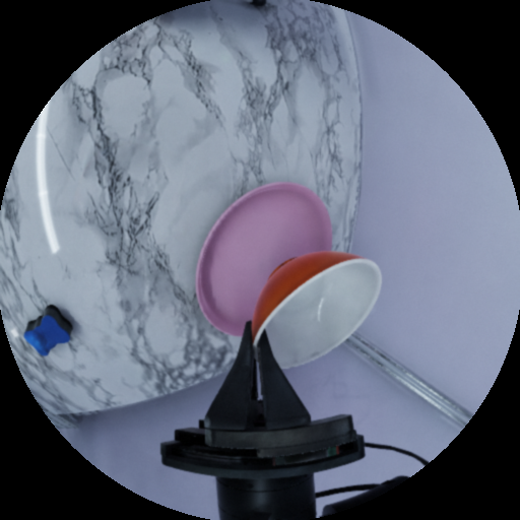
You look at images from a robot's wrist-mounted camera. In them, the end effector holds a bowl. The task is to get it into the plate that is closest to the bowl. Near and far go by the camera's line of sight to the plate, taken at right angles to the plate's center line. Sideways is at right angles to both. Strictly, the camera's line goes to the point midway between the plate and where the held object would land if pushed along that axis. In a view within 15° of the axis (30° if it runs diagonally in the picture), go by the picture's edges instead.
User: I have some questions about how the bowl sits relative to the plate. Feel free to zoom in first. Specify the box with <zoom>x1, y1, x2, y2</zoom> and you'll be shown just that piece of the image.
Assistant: <zoom>60, 40, 380, 360</zoom>
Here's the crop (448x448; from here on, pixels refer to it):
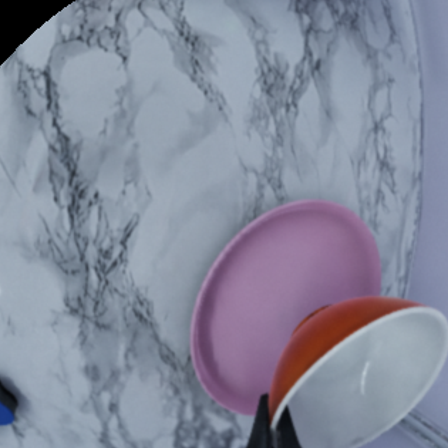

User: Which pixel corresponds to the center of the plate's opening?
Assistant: (309, 323)

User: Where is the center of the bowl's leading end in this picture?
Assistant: (327, 341)

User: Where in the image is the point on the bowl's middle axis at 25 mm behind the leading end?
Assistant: (346, 365)

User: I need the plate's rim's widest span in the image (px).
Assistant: 229

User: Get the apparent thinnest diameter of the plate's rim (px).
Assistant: 162

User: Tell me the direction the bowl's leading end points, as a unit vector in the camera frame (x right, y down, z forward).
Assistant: [-0.33, -0.50, 0.80]

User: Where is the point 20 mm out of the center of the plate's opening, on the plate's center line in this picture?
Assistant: (326, 334)

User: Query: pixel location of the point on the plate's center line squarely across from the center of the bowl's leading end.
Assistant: (341, 344)

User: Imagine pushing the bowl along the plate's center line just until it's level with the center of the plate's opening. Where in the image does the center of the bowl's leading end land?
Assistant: (295, 319)

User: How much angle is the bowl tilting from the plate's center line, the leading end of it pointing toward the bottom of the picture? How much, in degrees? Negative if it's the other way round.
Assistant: -13

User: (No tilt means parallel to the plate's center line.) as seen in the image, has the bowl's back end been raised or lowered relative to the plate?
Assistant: it's been lowered.

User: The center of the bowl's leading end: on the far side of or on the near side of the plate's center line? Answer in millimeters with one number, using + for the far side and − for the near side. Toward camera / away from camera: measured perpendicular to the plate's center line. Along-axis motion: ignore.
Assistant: -18

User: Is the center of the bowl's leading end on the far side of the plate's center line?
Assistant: no

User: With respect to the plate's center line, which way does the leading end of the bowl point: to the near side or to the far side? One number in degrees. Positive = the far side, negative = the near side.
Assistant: +8

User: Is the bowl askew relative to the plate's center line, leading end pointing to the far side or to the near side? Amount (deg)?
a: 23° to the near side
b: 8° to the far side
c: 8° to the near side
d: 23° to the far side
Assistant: b
